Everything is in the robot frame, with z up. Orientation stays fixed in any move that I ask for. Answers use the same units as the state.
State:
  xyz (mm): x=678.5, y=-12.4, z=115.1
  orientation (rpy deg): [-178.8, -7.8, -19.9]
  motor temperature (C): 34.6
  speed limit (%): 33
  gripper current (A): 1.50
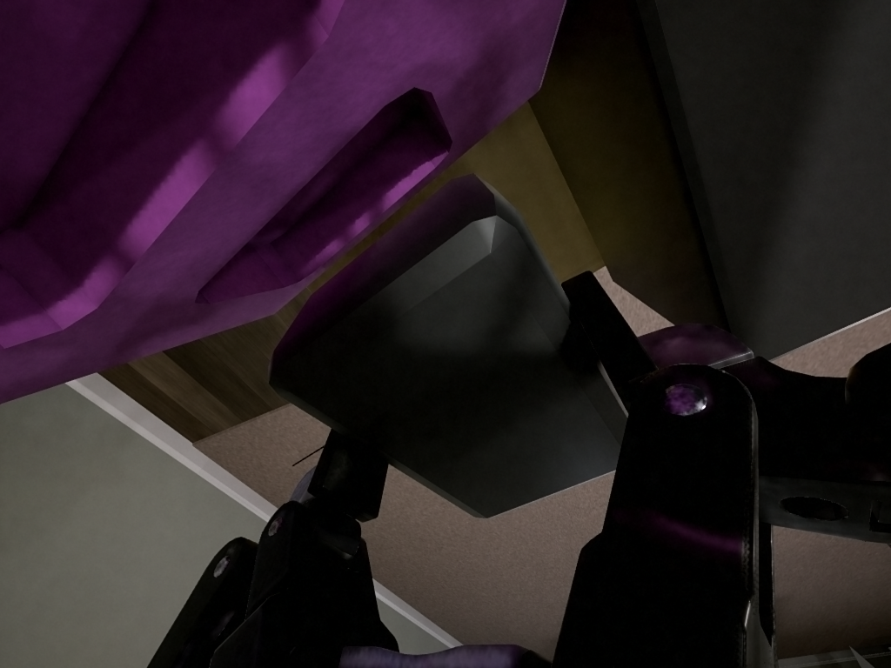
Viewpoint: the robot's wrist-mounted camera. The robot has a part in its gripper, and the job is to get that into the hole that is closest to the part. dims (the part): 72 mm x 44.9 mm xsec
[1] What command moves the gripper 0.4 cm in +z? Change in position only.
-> x=0.0, y=0.0, z=4.0
